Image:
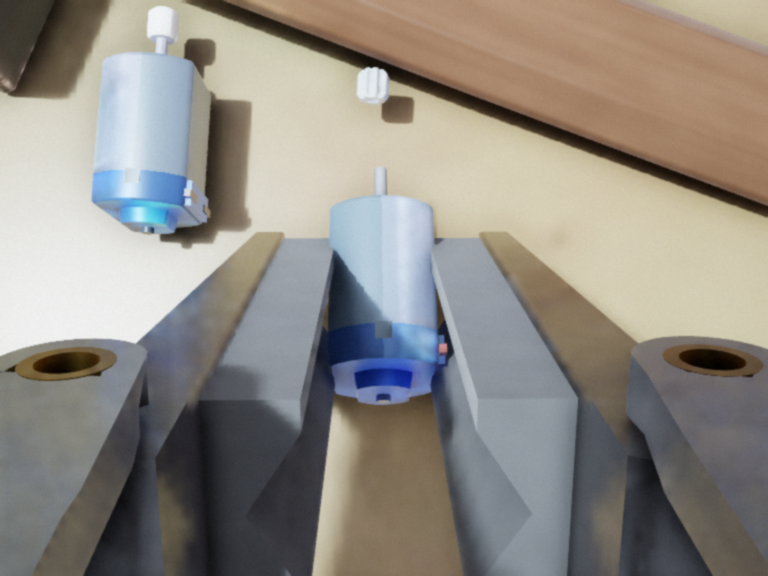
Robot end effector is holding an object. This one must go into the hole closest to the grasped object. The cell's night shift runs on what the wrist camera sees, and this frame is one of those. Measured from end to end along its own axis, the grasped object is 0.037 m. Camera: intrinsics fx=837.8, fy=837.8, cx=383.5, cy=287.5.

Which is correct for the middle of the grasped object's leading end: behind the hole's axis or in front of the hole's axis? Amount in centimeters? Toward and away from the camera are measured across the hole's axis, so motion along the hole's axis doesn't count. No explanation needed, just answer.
0.87 cm in front
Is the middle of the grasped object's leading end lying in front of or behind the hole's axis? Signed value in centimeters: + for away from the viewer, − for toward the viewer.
-0.87
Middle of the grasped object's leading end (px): (380, 168)
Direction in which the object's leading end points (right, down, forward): [-0.01, -0.92, 0.40]
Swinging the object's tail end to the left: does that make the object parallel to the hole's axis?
Yes
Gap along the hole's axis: 1.42 cm
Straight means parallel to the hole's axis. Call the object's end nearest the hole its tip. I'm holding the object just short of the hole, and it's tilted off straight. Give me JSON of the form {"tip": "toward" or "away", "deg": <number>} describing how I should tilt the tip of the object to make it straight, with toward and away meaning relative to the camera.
{"tip": "toward", "deg": 15}
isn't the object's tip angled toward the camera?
no
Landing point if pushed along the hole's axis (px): (385, 80)
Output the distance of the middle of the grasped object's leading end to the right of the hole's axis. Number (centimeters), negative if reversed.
0.19
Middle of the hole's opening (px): (372, 100)
